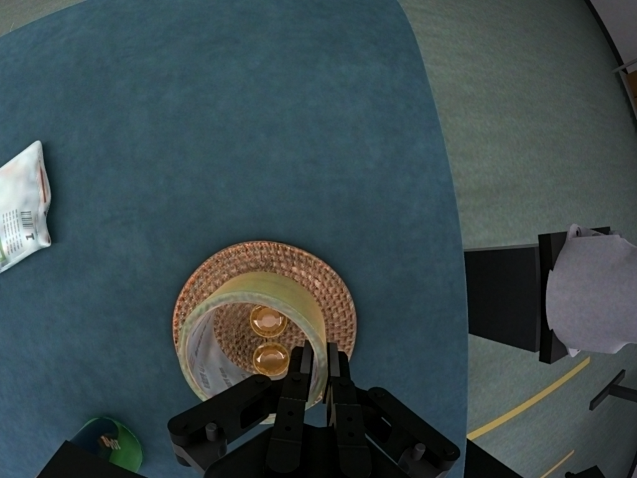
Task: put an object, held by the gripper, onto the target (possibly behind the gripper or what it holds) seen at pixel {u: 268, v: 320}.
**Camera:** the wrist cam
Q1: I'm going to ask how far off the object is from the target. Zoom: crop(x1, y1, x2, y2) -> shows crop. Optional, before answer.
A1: crop(200, 250, 370, 420)
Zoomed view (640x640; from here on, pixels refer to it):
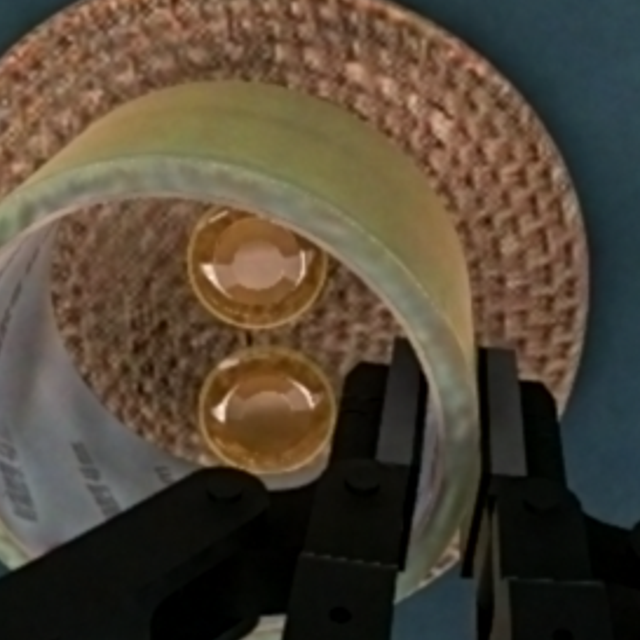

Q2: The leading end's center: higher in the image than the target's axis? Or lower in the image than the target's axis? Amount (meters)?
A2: lower, 0.0038 m

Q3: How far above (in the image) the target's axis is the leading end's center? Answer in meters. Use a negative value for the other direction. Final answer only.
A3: -0.0038

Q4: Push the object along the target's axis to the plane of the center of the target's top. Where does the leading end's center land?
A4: [236, 281]

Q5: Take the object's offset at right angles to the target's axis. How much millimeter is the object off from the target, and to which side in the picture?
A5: 4.7 mm to the left

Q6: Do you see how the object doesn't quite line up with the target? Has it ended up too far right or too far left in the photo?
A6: It's ended up too far left.

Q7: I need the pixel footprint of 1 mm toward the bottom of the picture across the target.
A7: 4.6

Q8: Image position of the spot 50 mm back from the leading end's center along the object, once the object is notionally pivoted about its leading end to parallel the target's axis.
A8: [249, 376]

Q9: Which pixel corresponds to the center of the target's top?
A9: [258, 263]

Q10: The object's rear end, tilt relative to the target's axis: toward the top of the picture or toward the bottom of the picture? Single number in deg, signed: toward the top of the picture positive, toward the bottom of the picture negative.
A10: -10

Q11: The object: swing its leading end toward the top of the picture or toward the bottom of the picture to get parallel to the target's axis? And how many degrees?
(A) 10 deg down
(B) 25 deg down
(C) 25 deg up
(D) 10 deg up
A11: A

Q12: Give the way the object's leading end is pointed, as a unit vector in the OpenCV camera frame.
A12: [0.00, -0.10, 0.99]

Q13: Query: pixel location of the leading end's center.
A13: [239, 304]

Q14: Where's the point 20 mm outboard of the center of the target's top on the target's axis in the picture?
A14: [262, 282]

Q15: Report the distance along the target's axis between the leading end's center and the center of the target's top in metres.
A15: Hard to tell from nearly end-on: about 0.0040 to 0.0290 m. A look from the side would help.

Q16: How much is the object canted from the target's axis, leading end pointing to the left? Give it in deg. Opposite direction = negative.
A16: -11

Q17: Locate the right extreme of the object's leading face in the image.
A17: [470, 314]
